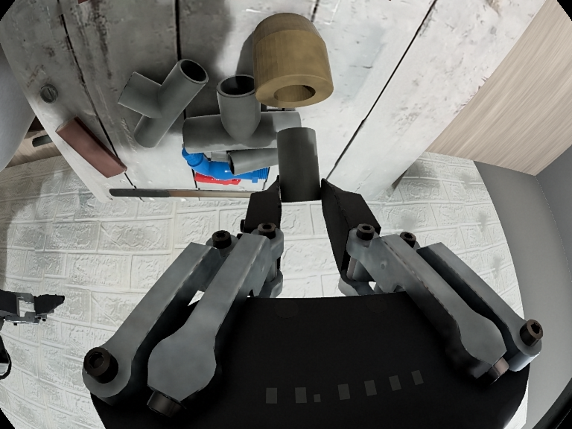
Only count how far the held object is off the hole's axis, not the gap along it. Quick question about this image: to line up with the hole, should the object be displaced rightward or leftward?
It should be displaced rightward.
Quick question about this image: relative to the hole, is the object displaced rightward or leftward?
It's displaced leftward.
